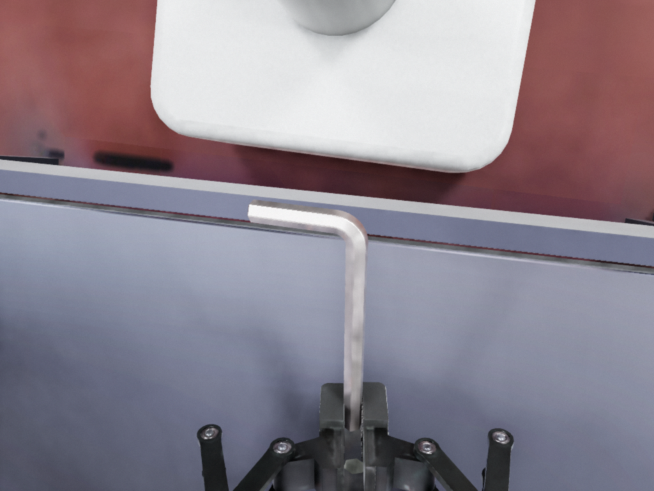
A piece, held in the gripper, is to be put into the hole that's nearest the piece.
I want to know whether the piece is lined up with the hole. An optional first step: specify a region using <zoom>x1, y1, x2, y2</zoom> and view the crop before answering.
<zoom>250, 321, 420, 491</zoom>
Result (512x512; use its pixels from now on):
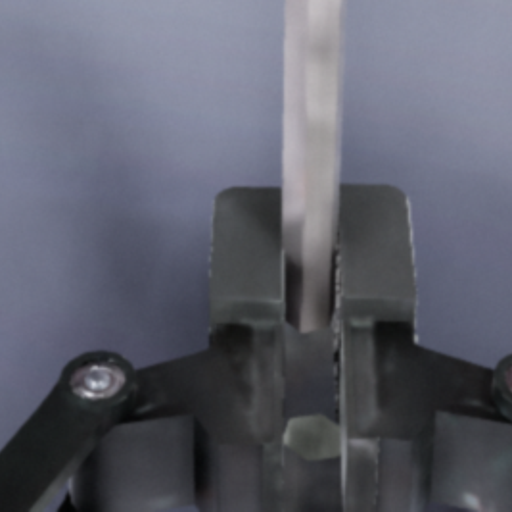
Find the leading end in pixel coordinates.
(307, 312)
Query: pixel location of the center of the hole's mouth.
(314, 437)
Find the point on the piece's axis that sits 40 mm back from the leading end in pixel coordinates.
(315, 35)
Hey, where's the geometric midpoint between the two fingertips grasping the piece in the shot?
(308, 241)
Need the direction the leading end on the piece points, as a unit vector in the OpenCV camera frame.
[0.01, 0.85, 0.53]
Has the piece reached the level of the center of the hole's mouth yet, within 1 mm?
no
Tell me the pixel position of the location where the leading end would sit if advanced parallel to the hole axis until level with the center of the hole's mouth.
(298, 405)
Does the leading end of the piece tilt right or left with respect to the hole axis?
right
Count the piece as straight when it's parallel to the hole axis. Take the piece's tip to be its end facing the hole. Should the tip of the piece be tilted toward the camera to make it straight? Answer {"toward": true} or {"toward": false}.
{"toward": true}
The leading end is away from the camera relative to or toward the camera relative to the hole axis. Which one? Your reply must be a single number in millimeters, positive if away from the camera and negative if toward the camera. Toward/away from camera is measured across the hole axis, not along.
4.5
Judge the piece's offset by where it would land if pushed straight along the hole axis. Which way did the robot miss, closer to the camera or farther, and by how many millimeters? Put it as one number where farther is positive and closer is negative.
+4.5 mm
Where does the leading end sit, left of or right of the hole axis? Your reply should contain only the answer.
left
